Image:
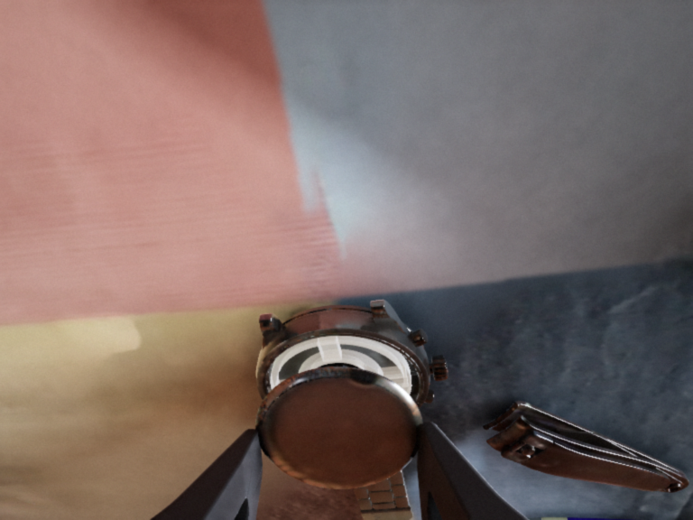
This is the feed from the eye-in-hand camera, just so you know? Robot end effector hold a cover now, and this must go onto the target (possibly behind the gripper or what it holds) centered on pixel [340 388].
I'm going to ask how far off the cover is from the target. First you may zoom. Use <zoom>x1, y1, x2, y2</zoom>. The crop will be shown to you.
<zoom>170, 240, 450, 520</zoom>
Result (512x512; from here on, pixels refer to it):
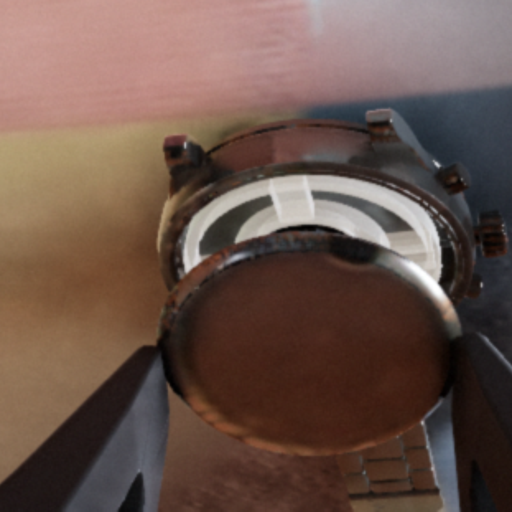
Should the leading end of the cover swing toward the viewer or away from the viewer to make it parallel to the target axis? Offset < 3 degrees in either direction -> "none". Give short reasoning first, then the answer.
If it were straight, the cover would be seen about 58° from end-on
It's seen about 48° from end-on
Its back end leans 58 - 48 = 10° toward the viewer, so its leading end points away from the viewer
Answer: toward
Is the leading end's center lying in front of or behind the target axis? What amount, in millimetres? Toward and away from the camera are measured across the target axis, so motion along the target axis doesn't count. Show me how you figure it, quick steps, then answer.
Leading end at (309, 345), target at (311, 271)
Gap along the axis ≈ 10.6 mm
Pushed straight on, it lands at (312, 276)
Its miss has a component of 4.3 px away from the viewer
Scale that way ≈ 4.44 px/mm
Offset = 4.3 / 4.44 = 1.0 mm
Answer: behind, 1.0 mm
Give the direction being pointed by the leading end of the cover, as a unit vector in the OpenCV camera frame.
[0.02, -0.46, 0.89]
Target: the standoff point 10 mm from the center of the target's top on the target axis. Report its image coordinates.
(309, 336)
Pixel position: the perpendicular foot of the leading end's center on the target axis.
(309, 341)
